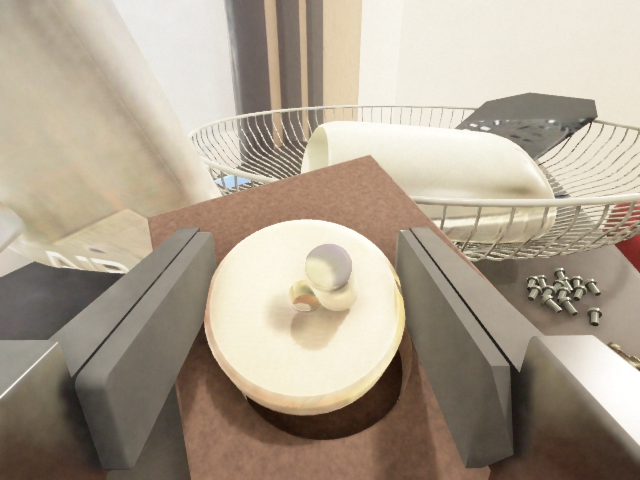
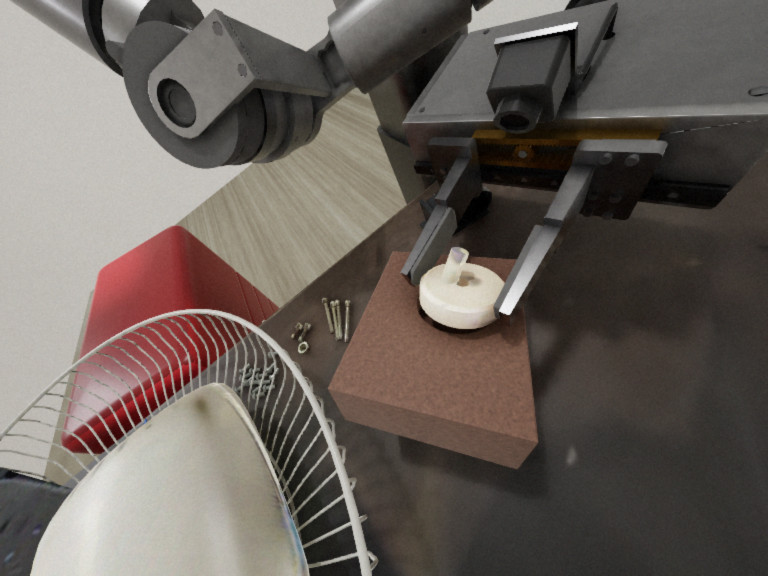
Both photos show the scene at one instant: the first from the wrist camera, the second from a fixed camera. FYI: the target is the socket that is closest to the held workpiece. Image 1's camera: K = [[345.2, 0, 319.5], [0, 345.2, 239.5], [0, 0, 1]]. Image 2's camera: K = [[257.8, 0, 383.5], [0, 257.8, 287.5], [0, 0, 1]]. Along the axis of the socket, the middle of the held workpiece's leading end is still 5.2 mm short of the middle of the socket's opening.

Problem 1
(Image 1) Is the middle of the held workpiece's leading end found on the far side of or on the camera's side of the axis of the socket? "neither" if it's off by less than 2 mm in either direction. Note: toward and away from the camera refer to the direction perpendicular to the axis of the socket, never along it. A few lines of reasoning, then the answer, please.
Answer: Image 1: leading end at (306, 318), socket at (322, 339)
Image 2: leading end at (459, 301), socket at (455, 302)
Let g be the gap along the axis, d the offset away from image 1's camera, and s the offset to the right in image 1
s ≈ -3.6 mm
In image 1 it looks 4.8 mm out along the axis: 0.43 g + 0.9 d + 0.04 s = 4.8
In image 2 it looks 0.6 mm out along the axis: 0.7 g - 0.65 d + 0.29 s = 0.6
Solving: g = 5.2 mm, d = 3.0 mm
Answer: far side
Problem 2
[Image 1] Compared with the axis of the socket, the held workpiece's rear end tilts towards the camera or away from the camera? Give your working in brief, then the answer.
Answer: If it were straight, the held workpiece would be seen about 29° from end-on
It's seen about 22° from end-on
Its rear end leans 29 - 22 = 7° towards the camera, so its leading end points away from the camera
Answer: towards
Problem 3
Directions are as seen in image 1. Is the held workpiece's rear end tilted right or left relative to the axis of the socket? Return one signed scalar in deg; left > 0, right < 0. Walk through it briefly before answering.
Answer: Leading end at (306, 318)
20 mm back along its center line: (304, 276)
If it were straight, that would be at (302, 265)
The difference has a component of 2.0 px right
At about 5.39 px/mm, that's 2.0 / 5.39 = 0.4 mm
Its rear end leans asin(0.4 / 20) = 1° that way, so its leading end points left
Answer: -1
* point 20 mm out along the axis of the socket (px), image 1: (322, 293)
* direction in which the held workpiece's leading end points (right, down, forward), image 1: [-0.02, 0.57, 0.82]
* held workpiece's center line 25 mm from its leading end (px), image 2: (465, 259)
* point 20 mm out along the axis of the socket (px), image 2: (457, 274)
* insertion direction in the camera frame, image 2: [0.13, 0.74, 0.66]
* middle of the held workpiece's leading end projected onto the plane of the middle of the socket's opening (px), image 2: (459, 308)
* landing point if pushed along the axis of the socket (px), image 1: (307, 328)
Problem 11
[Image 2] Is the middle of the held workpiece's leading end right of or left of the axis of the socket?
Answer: right
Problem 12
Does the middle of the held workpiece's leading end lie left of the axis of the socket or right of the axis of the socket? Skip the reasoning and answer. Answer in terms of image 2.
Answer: right
